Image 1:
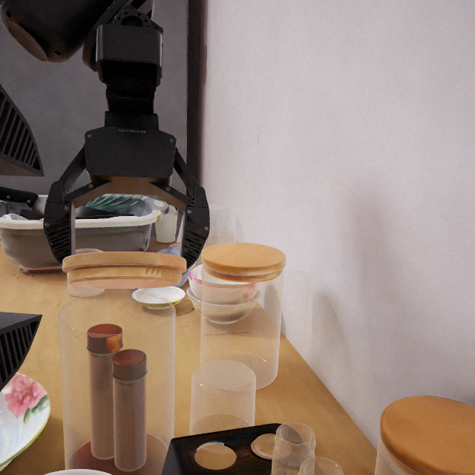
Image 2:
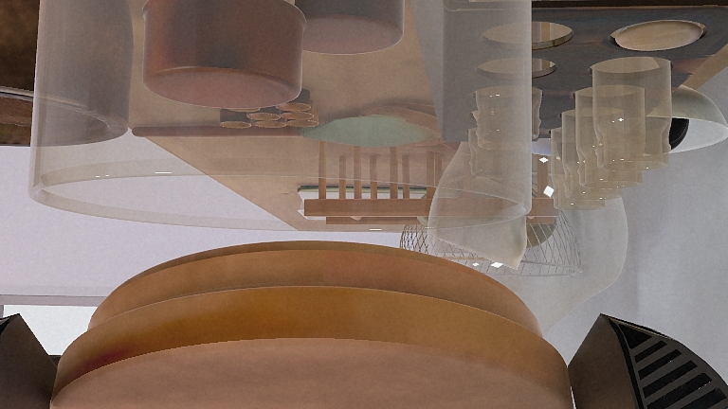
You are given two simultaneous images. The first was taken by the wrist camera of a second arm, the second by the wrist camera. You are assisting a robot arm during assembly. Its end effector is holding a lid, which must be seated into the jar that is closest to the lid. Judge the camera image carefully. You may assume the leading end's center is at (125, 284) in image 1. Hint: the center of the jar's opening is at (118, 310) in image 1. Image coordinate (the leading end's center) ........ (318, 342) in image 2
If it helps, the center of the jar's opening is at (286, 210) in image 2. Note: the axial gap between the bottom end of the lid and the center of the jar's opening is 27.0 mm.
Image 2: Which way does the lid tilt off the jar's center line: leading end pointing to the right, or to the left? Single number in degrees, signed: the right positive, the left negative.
0
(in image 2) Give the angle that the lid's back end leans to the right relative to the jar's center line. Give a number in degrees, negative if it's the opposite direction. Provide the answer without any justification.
0
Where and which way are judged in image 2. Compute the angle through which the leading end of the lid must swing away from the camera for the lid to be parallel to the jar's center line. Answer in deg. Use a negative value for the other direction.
-25
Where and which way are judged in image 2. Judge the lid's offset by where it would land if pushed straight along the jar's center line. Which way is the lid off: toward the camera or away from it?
Away from the camera, 9 mm.
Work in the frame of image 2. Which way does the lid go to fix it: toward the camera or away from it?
Toward the camera, 9 mm.
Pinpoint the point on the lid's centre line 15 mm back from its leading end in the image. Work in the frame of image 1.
(125, 266)
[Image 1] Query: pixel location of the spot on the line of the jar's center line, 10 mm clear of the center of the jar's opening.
(118, 299)
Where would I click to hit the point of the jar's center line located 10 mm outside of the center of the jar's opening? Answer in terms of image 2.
(285, 259)
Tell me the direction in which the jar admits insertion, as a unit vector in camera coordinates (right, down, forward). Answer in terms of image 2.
[0.02, -0.99, 0.12]
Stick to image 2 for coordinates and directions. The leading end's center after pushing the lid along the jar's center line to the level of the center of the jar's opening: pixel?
(321, 215)
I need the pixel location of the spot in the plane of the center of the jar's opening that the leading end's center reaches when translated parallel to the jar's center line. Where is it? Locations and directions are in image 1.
(126, 314)
